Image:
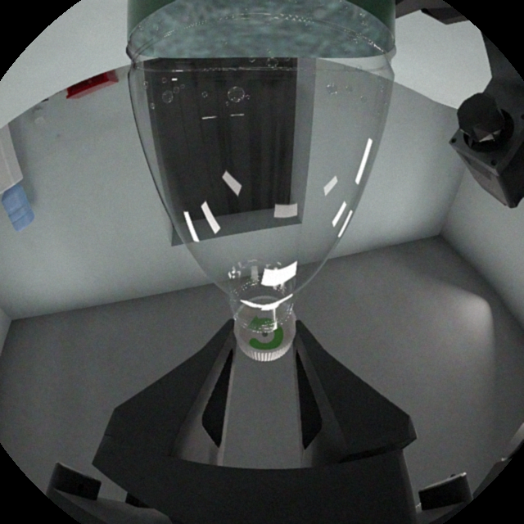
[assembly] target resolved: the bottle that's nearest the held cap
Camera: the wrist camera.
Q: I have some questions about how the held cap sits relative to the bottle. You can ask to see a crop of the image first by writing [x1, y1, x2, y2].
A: [210, 240, 340, 370]
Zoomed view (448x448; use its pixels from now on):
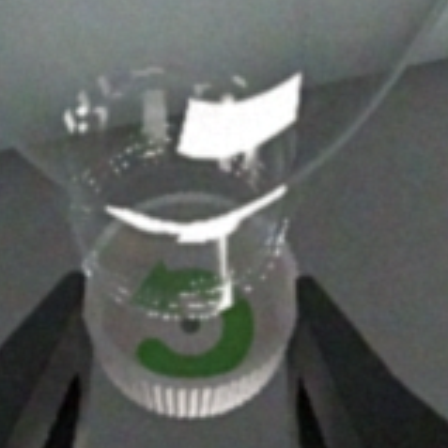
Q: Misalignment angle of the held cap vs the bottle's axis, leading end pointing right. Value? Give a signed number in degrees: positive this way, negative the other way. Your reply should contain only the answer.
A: -0.6
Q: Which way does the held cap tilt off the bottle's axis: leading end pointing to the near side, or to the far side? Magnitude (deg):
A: Near side, 6.5°
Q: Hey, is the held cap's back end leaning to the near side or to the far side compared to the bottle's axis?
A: Far side
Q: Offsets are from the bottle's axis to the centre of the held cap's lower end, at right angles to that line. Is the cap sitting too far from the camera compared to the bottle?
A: No
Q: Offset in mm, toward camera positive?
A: 5.4 mm
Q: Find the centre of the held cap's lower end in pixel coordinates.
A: (190, 285)
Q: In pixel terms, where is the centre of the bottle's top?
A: (177, 235)
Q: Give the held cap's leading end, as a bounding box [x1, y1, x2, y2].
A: [79, 192, 301, 390]
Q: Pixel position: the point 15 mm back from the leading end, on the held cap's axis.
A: (190, 324)
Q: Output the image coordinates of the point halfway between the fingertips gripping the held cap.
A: (190, 304)
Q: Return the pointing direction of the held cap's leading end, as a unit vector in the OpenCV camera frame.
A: [-0.01, -0.65, -0.76]
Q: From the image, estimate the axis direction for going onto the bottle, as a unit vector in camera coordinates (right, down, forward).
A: [0.00, -0.73, -0.68]
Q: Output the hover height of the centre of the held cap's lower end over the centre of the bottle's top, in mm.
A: 4.7 mm
